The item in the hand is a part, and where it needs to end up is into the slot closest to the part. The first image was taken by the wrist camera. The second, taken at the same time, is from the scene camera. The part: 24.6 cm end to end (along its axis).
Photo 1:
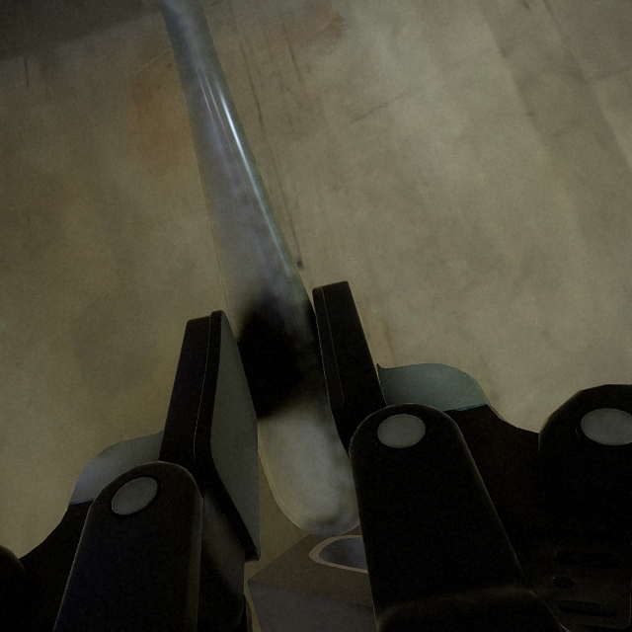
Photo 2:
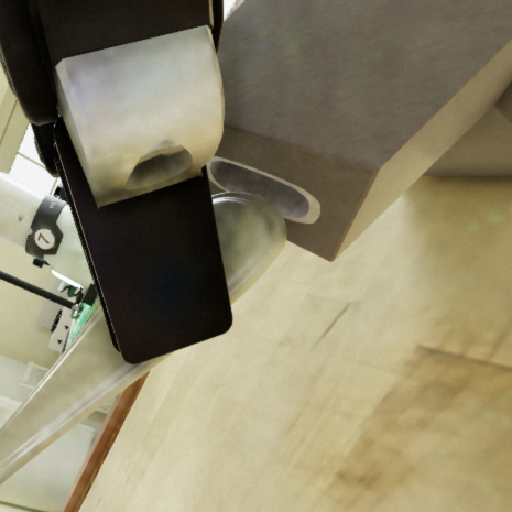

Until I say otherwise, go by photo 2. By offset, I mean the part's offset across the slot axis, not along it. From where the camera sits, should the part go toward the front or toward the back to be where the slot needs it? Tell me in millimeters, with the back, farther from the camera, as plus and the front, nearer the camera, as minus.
+7.0 mm
